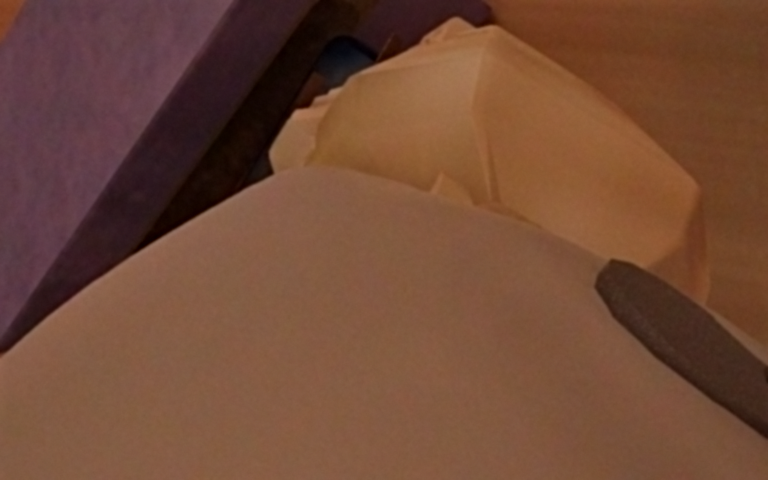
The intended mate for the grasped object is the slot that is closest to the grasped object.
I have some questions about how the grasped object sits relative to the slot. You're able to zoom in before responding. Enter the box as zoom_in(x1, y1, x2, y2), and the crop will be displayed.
zoom_in(0, 0, 440, 440)
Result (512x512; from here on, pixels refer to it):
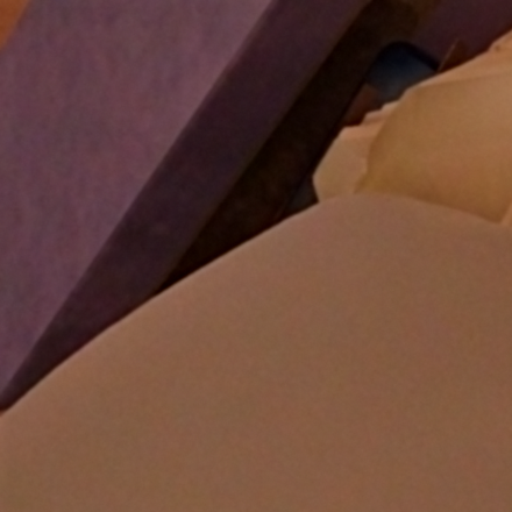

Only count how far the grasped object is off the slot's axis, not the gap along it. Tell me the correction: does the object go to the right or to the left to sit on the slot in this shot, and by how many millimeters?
To the right, 2.1 millimeters

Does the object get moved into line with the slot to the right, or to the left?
right

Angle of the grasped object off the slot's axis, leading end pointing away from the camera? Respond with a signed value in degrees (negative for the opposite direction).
-2

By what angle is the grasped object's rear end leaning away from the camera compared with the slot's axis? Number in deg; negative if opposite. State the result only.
2

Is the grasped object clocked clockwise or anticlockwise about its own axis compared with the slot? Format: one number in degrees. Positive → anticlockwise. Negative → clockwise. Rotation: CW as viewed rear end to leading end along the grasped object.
-1
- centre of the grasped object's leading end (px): x=296, y=206
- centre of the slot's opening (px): x=277, y=172
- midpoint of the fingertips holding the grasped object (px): x=415, y=289
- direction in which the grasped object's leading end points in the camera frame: [-0.79, -0.59, 0.18]
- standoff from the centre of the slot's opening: 8.5 mm
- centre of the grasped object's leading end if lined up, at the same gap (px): x=304, y=199
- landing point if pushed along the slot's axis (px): x=269, y=178
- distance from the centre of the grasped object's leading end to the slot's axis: 2.2 mm
